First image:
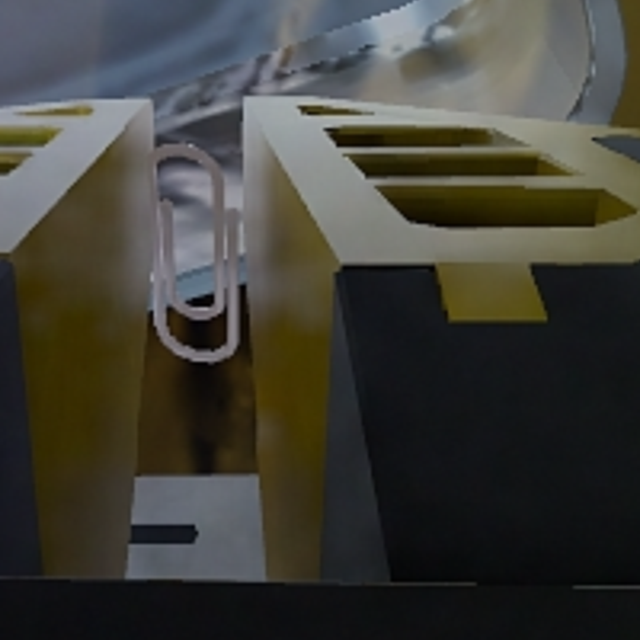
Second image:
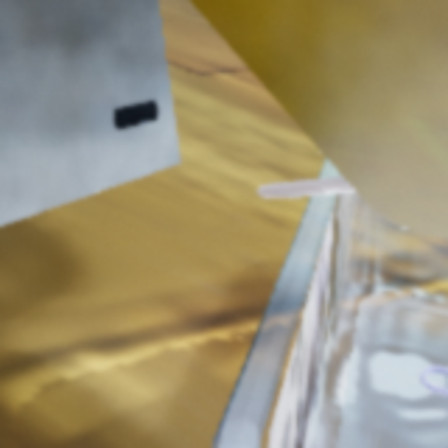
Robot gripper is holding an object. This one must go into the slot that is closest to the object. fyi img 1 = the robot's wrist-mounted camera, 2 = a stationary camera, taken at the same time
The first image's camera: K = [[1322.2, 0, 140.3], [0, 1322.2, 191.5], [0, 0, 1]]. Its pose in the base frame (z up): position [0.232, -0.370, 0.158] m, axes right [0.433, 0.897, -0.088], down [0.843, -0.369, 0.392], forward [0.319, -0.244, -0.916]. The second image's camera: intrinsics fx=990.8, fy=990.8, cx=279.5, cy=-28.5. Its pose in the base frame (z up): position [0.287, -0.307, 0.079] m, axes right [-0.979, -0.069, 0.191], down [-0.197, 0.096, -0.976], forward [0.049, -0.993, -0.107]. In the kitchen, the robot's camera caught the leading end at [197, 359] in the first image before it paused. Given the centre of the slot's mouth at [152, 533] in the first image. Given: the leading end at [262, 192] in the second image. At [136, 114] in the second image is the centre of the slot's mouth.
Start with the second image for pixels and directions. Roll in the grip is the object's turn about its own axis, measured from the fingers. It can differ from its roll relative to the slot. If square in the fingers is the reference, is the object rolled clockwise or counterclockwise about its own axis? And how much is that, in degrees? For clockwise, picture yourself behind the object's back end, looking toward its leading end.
clockwise, 14 degrees
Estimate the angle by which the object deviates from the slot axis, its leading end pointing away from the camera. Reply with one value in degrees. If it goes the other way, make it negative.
+5
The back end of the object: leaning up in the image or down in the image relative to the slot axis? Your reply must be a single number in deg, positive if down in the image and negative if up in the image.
-1
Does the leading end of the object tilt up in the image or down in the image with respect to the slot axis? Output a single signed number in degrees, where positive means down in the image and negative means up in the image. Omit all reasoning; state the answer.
+1
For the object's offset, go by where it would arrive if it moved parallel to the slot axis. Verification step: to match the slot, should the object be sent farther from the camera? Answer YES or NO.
YES
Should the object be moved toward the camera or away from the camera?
away from the camera
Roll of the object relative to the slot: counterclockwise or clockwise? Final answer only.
clockwise
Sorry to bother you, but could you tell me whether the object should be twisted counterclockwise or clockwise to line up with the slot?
Counterclockwise
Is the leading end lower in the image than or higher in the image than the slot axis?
lower
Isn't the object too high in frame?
No
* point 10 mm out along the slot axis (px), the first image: [139, 479]
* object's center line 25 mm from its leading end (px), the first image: [191, 179]
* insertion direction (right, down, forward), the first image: [0.13, 0.71, 0.70]
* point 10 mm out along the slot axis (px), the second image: [215, 104]
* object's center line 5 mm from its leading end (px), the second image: [307, 188]
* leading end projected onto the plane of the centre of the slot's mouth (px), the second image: [118, 204]
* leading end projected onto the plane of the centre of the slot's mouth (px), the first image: [213, 459]
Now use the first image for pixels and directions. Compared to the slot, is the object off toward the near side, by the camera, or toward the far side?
Toward the far side, 7.3 mm.
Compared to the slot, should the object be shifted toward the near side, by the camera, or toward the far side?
Toward the near side, 7.3 mm.
